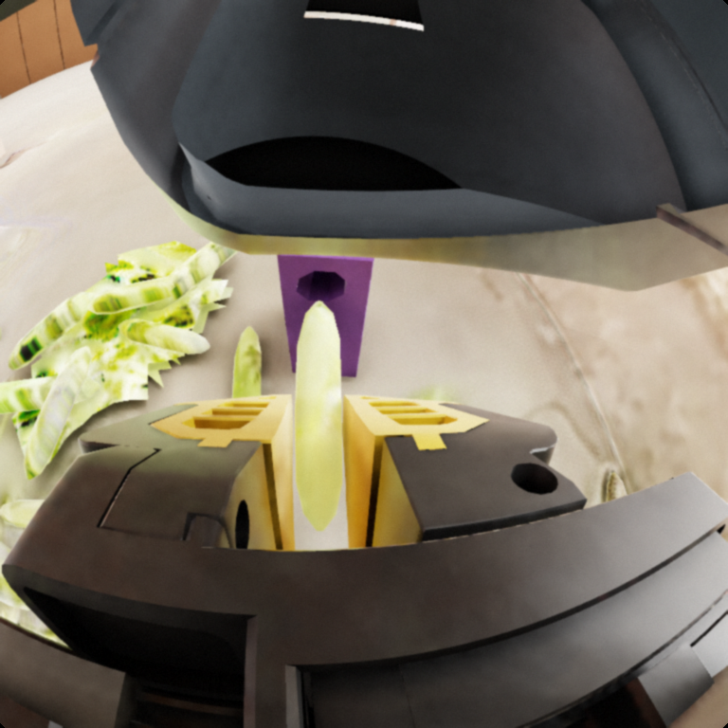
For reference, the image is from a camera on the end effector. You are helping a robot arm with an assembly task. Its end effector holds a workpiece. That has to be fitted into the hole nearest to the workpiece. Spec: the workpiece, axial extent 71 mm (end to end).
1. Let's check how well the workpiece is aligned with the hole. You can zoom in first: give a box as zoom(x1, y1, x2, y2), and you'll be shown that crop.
zoom(190, 210, 430, 450)
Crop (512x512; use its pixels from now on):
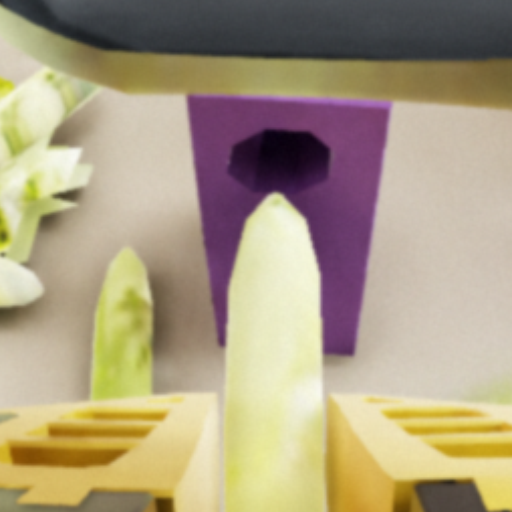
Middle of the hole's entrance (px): (280, 163)
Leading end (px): (275, 195)
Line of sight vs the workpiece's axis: 62°
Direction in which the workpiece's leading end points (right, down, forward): [-0.03, -0.95, 0.30]
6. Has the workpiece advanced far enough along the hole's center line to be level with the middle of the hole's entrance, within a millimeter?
No
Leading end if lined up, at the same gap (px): (275, 195)
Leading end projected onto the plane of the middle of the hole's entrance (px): (279, 163)
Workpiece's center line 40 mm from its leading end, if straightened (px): (245, 435)
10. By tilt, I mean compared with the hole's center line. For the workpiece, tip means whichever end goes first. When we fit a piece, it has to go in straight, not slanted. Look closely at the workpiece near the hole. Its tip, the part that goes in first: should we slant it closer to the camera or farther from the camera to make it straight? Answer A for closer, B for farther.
B
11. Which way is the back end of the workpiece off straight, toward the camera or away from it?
Away from the camera, by 14°.
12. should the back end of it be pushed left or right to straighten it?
left
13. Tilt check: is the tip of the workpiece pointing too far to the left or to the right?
left
